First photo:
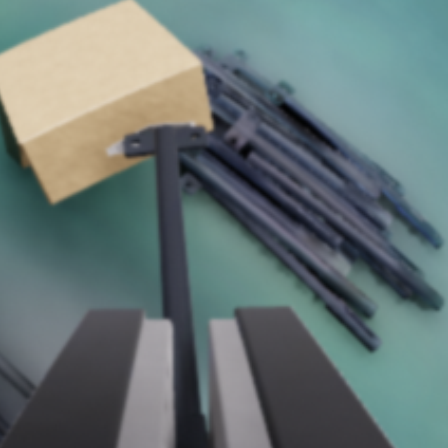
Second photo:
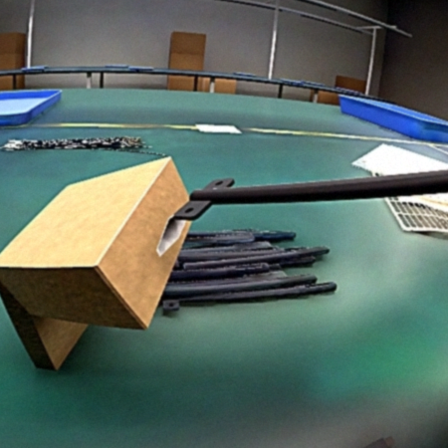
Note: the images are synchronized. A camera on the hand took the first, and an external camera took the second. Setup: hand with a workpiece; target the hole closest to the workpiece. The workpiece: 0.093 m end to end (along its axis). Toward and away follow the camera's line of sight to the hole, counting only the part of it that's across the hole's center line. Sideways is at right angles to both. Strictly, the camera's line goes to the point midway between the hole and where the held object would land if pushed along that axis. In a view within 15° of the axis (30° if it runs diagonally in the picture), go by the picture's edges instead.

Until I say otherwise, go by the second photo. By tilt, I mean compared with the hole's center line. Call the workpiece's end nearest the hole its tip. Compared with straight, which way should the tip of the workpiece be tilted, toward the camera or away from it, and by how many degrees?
Toward the camera, 20°

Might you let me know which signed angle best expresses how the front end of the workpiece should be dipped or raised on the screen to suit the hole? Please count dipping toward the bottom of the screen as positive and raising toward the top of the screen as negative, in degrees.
+8°

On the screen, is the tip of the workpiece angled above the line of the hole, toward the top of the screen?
Yes

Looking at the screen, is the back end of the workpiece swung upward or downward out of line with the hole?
downward

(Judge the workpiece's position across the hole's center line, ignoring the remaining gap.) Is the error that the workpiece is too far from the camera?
No

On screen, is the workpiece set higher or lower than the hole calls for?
higher

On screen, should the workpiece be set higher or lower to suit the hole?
lower
